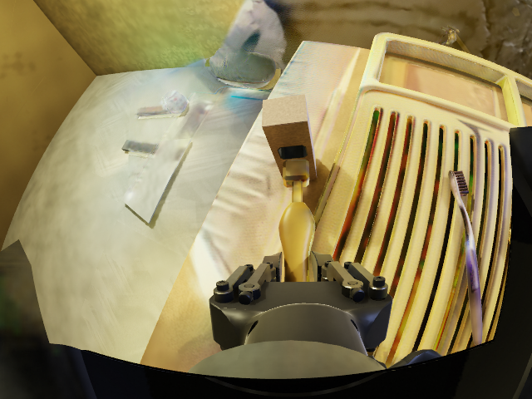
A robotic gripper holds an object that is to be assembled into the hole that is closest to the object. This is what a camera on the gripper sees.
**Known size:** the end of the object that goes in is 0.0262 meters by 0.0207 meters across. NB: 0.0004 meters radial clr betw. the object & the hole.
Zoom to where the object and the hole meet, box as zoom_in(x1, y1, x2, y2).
zoom_in(210, 120, 360, 270)
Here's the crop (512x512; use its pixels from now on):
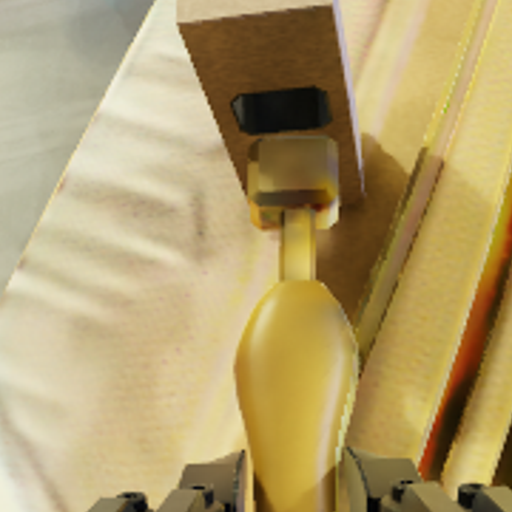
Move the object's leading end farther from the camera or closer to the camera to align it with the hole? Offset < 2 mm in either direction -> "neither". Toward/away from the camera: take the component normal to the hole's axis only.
Closer
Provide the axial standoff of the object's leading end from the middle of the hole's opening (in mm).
10 mm
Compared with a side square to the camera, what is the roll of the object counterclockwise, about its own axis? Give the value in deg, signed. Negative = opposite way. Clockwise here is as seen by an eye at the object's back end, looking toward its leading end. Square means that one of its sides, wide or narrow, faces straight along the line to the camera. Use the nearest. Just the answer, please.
-0.1
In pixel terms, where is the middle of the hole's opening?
[282, 111]
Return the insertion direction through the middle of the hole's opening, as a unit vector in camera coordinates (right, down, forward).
[0.02, -0.91, 0.41]
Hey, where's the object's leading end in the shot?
[293, 149]
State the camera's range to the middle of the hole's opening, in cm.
27.1 cm
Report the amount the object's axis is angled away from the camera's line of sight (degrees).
55.8 degrees
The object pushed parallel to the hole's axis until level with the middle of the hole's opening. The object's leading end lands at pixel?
[291, 123]
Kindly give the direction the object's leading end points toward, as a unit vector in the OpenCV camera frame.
[0.02, -0.90, 0.45]
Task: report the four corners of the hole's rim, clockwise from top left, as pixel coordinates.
[230, 96], [322, 86], [330, 126], [244, 135]
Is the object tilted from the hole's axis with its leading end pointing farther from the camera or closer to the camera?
Farther
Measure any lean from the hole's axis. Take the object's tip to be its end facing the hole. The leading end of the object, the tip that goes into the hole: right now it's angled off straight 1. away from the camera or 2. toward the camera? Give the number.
1
